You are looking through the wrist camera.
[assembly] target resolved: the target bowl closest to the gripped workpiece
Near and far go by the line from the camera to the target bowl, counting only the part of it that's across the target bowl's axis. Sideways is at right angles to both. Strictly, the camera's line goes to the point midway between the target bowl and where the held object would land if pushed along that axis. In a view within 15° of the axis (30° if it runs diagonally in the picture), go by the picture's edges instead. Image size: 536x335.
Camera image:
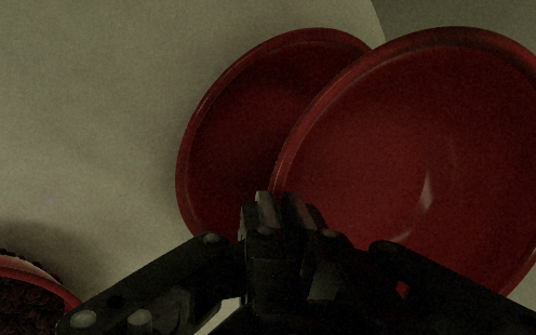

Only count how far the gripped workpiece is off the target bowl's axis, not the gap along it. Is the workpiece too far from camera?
Yes
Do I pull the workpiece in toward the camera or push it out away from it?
Pull it in toward the camera, 25.0 mm.
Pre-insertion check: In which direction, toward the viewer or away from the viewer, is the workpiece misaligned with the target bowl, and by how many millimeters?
Away from the viewer, 25.0 mm
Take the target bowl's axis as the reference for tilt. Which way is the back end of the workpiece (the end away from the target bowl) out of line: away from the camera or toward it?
Toward it
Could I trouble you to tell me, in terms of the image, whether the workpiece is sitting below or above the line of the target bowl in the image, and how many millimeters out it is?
Above, 15.4 mm
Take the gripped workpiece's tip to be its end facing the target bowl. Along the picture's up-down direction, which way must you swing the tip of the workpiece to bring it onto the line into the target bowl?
Upward
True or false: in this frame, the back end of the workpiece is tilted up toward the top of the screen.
True
